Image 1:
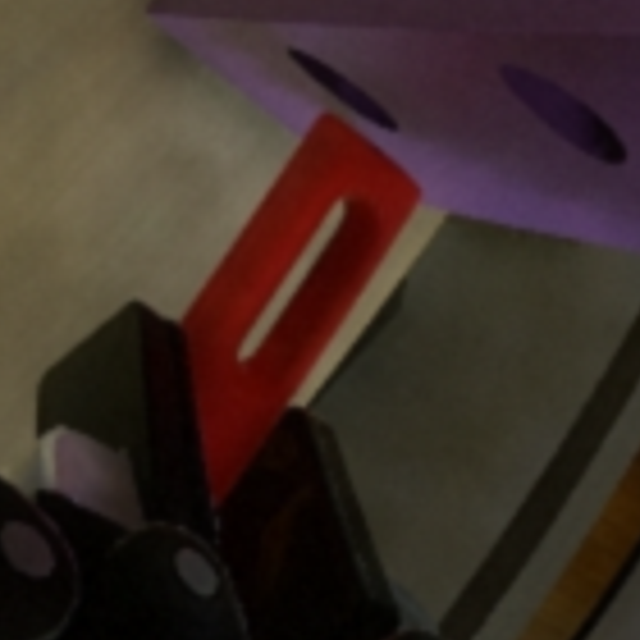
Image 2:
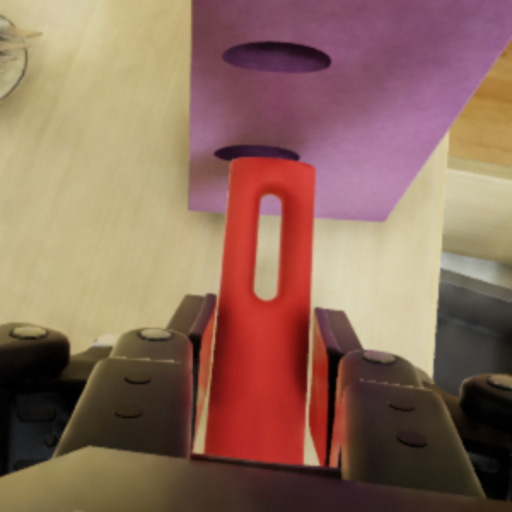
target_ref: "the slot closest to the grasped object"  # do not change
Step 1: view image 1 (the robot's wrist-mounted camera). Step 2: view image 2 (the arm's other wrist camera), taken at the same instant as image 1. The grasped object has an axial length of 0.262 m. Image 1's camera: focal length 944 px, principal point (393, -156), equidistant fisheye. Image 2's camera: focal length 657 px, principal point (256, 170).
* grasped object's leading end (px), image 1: (380, 149)
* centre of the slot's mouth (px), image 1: (346, 92)
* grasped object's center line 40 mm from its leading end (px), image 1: (221, 385)
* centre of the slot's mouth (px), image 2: (257, 154)
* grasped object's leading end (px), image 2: (274, 160)
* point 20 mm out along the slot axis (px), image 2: (255, 223)
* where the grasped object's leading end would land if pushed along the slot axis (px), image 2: (274, 138)
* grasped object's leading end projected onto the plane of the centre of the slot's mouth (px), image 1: (401, 110)
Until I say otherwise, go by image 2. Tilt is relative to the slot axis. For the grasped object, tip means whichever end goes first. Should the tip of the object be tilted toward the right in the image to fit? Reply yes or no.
no
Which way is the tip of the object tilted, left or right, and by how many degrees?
Right, 4 degrees
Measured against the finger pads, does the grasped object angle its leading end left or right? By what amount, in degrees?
left, 1 deg
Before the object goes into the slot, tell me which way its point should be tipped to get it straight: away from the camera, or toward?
Away
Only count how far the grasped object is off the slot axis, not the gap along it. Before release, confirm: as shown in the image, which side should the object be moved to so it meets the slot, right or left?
Left
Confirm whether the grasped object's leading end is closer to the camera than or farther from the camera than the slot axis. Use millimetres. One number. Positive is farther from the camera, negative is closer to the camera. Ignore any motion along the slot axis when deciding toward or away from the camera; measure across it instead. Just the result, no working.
-8.9
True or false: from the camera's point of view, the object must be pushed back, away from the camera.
True
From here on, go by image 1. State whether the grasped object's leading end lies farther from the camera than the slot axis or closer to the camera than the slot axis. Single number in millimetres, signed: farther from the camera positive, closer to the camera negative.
-5.4
